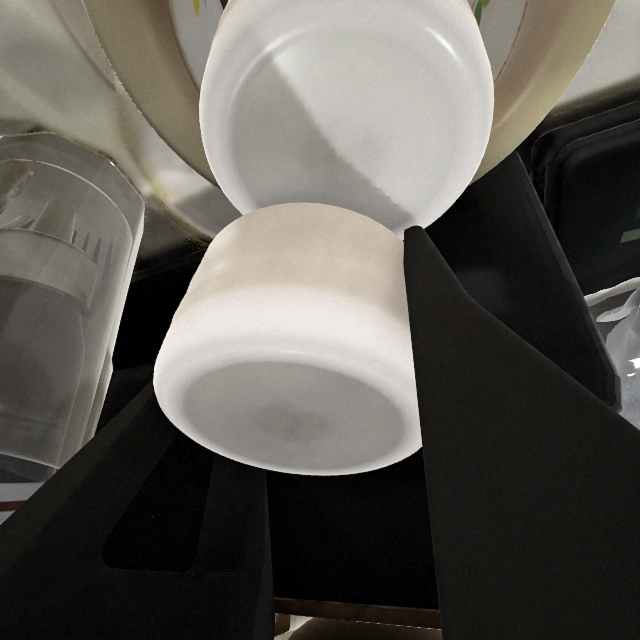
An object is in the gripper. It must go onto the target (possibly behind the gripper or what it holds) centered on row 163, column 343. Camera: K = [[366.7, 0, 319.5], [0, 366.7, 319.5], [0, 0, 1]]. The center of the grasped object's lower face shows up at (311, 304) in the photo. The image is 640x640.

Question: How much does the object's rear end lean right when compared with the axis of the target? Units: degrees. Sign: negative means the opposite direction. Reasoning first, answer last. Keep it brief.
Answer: Leading end at (311, 304)
30 mm back along its center line: (294, 418)
If it were straight, that would be at (306, 429)
The difference has a component of 11.0 px left
At about 5.25 px/mm, that's 11.0 / 5.25 = 2.1 mm
Its rear end leans asin(2.1 / 30) = 4° that way, so its leading end points right
Final answer: -4
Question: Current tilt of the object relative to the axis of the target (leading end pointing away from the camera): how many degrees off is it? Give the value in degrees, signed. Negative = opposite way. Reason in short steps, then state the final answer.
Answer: If it were straight, the object would be seen about 55° from end-on
It's seen about 45° from end-on
Its rear end leans 55 - 45 = 10° toward the camera, so its leading end points away from the camera
Final answer: 10
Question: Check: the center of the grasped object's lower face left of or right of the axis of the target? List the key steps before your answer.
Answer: Leading end at (311, 304), target at (343, 163)
Gap along the axis ≈ 9.3 mm
Pushed straight on, it lands at (313, 274)
Its miss has a component of 26.6 px left
Scale that way ≈ 4.59 px/mm
Offset = 26.6 / 4.59 = 5.8 mm
Final answer: left
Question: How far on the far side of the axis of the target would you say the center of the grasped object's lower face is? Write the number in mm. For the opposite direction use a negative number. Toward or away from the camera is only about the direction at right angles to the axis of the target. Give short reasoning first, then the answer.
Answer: Leading end at (311, 304), target at (343, 163)
Gap along the axis ≈ 9.3 mm
Pushed straight on, it lands at (313, 274)
Its miss has a component of 109.1 px away from the camera
Scale that way ≈ 3.46 px/mm
Offset = 109.1 / 3.46 = 31.5 mm
Final answer: 31.5
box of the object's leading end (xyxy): [200, 202, 426, 369]
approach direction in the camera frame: [0.03, -0.84, 0.54]
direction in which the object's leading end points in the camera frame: [0.09, -0.73, 0.68]
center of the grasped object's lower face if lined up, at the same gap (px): (343, 196)
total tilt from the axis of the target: 10°
